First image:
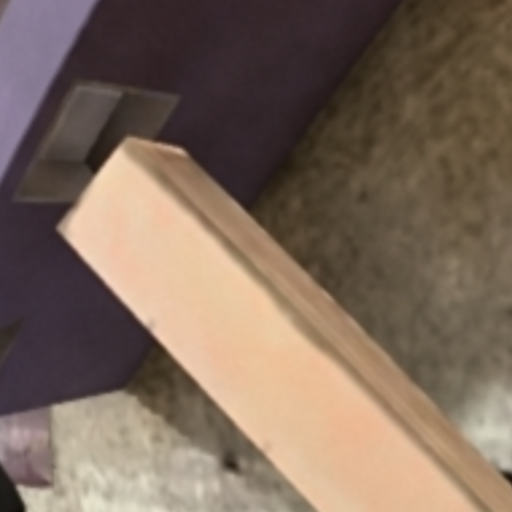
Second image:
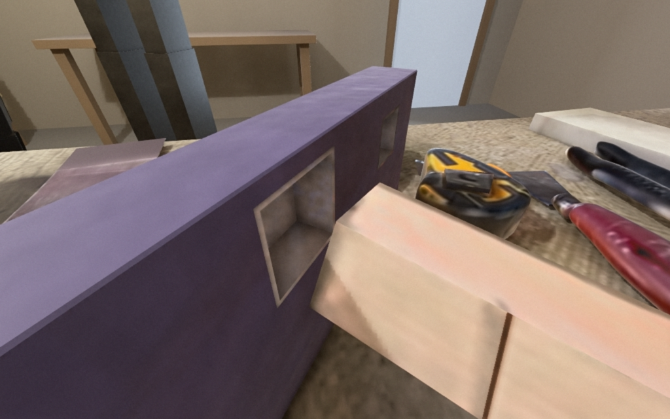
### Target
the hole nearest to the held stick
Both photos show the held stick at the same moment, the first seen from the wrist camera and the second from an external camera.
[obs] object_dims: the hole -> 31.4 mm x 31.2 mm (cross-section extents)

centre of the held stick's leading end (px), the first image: (121, 186)
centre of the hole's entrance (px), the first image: (97, 146)
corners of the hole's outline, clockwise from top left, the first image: (77, 85), (174, 100), (114, 198), (17, 197)
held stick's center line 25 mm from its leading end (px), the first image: (193, 261)
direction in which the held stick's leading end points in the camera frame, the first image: [-0.68, -0.72, 0.16]
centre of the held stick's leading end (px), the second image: (346, 241)
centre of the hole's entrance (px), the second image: (306, 225)
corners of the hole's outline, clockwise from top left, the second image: (259, 211), (331, 152), (333, 233), (279, 300)
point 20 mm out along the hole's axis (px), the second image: (372, 248)
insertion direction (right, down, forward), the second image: [-0.88, -0.28, 0.37]
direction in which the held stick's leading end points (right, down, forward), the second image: [-0.85, -0.44, 0.28]
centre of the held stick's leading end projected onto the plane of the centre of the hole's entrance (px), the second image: (303, 225)
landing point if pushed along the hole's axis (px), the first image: (91, 151)

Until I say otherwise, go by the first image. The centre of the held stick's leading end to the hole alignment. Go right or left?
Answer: right

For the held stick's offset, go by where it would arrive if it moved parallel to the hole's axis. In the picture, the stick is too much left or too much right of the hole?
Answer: Too much left

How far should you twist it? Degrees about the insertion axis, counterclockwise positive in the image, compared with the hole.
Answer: +11

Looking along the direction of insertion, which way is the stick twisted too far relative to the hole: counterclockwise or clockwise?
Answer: clockwise

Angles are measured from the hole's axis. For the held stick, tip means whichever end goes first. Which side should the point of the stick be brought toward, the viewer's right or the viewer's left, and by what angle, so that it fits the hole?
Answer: The viewer's right, 3°

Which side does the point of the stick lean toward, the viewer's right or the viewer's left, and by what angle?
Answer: The viewer's left, 3°

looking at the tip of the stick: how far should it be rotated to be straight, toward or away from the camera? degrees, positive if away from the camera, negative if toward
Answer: +10°

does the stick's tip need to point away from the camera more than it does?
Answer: yes

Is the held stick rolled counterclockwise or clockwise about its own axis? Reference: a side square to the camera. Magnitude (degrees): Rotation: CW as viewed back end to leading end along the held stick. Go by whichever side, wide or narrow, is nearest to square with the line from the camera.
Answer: 18 degrees counterclockwise
